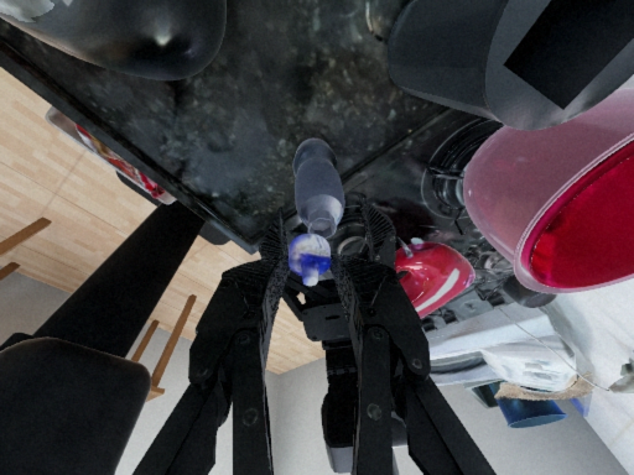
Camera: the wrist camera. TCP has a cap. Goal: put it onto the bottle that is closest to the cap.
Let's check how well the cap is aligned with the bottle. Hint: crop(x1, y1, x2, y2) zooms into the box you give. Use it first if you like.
crop(260, 170, 390, 300)
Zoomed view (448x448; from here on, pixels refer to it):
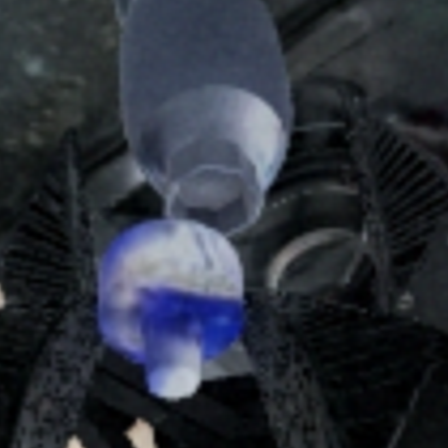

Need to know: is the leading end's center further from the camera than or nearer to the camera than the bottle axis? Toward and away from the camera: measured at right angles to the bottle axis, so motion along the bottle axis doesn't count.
Nearer

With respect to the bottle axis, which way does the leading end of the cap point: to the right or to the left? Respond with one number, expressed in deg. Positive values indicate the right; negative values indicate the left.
0.8

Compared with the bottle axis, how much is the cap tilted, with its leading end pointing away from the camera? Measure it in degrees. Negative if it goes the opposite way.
1.0

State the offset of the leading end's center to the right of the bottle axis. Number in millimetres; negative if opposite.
-11.0

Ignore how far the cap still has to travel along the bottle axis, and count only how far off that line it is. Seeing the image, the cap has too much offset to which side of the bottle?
The left
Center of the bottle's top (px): [212, 204]
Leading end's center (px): [170, 272]
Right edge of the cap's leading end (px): [240, 267]
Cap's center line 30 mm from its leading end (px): [173, 378]
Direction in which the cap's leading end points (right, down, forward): [-0.04, -0.61, 0.79]
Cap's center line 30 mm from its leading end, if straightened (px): [175, 380]
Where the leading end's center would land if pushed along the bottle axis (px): [167, 191]
